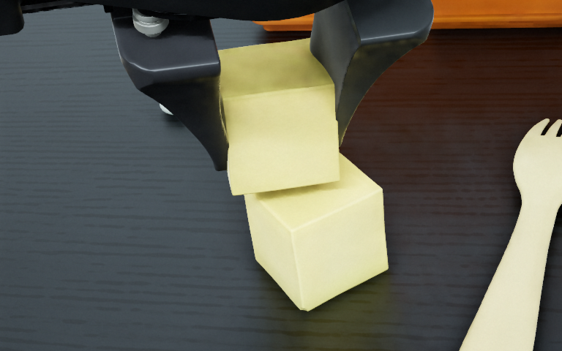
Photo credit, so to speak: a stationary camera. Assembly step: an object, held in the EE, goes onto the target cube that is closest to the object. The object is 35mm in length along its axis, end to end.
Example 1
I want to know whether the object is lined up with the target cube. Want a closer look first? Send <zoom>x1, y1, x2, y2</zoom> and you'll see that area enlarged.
<zoom>110, 0, 430, 320</zoom>
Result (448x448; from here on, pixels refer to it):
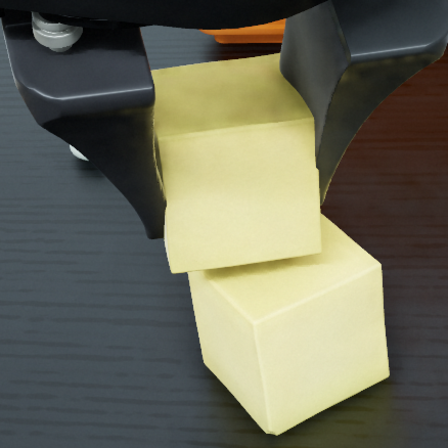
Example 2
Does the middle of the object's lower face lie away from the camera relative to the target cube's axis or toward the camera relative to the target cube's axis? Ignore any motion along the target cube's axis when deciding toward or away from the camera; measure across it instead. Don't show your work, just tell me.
away
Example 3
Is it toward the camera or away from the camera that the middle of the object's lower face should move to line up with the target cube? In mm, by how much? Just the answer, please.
6 mm toward
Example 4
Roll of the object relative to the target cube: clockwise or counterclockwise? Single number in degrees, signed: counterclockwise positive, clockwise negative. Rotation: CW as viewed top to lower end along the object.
-20
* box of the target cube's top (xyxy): [181, 195, 383, 324]
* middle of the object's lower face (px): [236, 224]
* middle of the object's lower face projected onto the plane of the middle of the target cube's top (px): [240, 247]
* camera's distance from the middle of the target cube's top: 30.0 cm
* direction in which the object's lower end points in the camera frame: [0.06, 0.82, 0.57]
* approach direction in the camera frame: [0.14, 0.79, 0.60]
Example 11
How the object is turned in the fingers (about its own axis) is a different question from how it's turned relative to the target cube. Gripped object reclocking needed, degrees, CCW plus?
+2°
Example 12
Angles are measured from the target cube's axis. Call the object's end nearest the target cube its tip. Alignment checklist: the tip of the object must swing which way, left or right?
right
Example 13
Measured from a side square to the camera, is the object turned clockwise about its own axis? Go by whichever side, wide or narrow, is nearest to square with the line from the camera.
no
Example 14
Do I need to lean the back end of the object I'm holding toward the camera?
Yes.
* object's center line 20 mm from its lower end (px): [230, 150]
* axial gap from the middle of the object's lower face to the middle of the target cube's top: 7 mm
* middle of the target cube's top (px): [279, 256]
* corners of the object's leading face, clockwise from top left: [155, 197], [294, 178], [323, 254], [170, 276]
